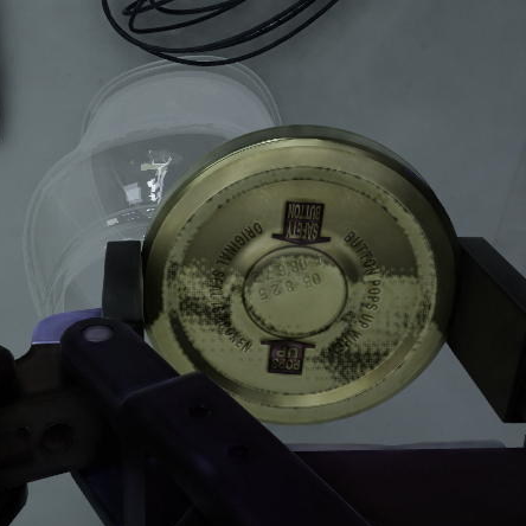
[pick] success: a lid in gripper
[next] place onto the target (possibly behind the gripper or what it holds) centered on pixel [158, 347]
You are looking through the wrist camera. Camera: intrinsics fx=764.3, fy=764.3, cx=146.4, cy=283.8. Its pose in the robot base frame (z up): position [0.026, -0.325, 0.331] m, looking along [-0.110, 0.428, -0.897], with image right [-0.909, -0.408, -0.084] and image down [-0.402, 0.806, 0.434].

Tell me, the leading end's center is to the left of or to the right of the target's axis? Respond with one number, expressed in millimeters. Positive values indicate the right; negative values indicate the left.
+30.7
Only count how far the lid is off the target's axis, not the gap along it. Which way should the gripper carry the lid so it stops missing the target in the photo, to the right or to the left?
It should carry it to the left.
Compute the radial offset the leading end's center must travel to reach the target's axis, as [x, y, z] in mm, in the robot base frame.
[17.5, 33.3, 0.0]
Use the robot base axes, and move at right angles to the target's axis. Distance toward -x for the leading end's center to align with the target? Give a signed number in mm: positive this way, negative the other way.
-17.5
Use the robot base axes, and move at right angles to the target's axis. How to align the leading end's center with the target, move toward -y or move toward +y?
+y
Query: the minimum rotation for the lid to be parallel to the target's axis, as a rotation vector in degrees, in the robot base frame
[0, -1, 0]
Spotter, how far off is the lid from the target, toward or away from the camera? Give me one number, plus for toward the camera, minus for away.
+21.7 mm
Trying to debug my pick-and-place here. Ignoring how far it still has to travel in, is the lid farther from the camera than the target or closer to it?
Closer
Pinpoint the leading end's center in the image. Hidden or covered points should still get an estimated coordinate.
(292, 276)
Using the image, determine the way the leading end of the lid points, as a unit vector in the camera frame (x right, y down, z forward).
[0.10, -0.42, 0.90]
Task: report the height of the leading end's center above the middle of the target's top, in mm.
6.4 mm
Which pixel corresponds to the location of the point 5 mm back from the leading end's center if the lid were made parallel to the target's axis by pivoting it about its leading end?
(295, 286)
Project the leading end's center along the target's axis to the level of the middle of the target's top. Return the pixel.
(290, 264)
